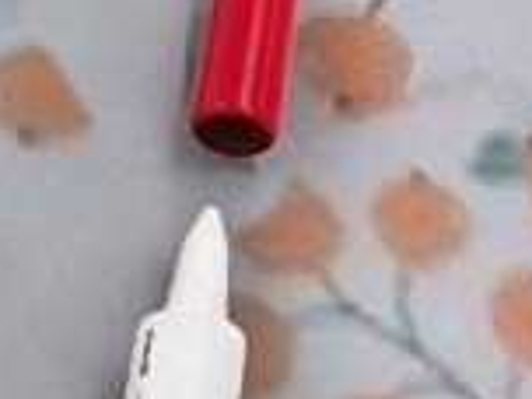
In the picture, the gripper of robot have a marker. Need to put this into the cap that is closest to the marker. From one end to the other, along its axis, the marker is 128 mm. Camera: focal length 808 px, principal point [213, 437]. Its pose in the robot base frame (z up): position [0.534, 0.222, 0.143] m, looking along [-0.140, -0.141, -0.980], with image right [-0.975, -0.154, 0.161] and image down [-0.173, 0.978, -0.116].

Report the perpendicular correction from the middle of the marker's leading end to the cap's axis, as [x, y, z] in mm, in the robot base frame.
[-1.4, 0.0, 2.5]
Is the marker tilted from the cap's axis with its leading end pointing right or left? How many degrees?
0°
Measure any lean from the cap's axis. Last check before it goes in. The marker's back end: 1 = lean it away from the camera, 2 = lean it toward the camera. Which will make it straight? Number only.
1
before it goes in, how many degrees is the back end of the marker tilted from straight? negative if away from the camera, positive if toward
+15°
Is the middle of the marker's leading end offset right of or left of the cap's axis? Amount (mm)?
Left, 1.6 mm
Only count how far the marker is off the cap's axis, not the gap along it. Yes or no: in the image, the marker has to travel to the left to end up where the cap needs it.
No
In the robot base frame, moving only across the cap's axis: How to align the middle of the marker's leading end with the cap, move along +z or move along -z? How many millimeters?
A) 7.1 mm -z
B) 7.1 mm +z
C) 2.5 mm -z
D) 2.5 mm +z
D
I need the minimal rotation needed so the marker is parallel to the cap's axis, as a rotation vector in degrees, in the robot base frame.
[-15, 0, 1]
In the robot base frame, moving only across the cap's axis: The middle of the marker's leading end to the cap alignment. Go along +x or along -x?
-x
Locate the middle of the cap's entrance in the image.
[232, 136]
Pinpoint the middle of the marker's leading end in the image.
[211, 211]
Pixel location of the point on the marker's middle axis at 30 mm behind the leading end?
[188, 358]
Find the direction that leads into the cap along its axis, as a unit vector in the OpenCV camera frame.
[0.15, -0.98, 0.14]
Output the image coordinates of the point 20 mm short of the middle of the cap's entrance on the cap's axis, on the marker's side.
[215, 243]
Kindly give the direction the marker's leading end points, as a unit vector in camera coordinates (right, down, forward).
[0.12, -0.91, 0.40]
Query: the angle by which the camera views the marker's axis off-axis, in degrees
51°
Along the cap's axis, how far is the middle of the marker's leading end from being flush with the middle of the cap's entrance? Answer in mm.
13.4 mm
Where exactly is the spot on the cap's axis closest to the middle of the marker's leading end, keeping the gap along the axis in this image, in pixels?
[221, 207]
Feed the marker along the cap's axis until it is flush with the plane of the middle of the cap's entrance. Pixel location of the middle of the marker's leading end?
[222, 141]
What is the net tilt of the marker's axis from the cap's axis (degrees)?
16°
